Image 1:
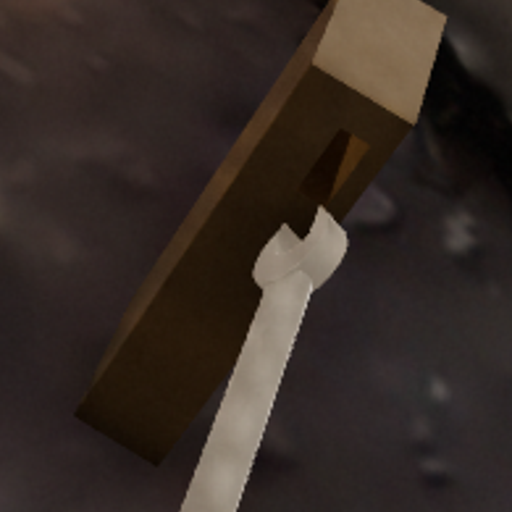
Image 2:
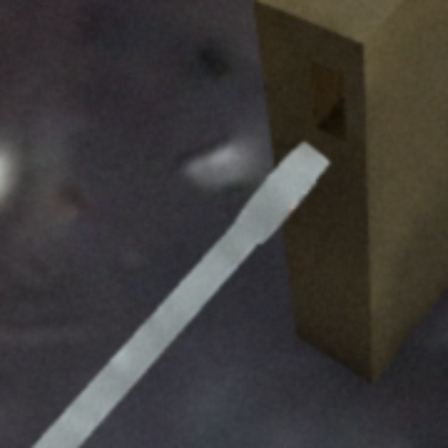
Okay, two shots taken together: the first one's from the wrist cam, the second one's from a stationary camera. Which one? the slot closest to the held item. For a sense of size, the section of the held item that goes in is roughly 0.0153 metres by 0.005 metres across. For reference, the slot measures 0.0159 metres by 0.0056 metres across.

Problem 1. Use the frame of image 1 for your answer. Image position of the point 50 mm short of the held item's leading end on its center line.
(220, 476)

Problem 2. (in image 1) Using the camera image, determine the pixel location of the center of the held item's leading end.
(311, 224)

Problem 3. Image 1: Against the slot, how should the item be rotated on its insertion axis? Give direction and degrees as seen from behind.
Anticlockwise 23°

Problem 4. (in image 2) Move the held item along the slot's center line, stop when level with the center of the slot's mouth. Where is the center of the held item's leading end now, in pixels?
(337, 131)

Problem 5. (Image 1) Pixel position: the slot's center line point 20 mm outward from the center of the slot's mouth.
(303, 250)

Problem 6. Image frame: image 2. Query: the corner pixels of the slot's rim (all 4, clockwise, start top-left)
(309, 58), (343, 73), (346, 142), (315, 127)

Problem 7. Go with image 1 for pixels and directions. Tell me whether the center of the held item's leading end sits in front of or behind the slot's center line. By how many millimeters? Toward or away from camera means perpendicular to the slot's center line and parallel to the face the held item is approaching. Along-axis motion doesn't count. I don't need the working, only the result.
behind, 6.3 mm

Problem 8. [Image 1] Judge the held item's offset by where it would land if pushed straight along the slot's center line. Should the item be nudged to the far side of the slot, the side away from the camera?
No

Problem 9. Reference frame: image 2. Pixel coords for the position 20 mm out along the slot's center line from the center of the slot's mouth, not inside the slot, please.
(248, 190)

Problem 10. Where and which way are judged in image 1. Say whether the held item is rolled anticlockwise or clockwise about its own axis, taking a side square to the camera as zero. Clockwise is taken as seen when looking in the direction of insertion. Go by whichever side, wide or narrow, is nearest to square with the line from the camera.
clockwise

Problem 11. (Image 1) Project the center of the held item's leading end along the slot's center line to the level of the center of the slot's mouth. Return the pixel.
(322, 195)

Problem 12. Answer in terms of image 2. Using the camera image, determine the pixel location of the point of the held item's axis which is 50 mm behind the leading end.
(92, 405)

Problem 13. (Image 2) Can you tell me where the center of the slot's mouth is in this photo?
(328, 101)

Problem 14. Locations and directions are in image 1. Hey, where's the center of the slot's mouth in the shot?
(332, 168)

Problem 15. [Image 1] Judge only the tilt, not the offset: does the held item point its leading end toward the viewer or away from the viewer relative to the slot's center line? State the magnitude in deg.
0°

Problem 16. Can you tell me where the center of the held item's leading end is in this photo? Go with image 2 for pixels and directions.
(310, 161)

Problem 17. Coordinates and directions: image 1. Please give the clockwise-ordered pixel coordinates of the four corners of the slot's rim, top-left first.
(340, 127), (370, 145), (325, 207), (296, 189)
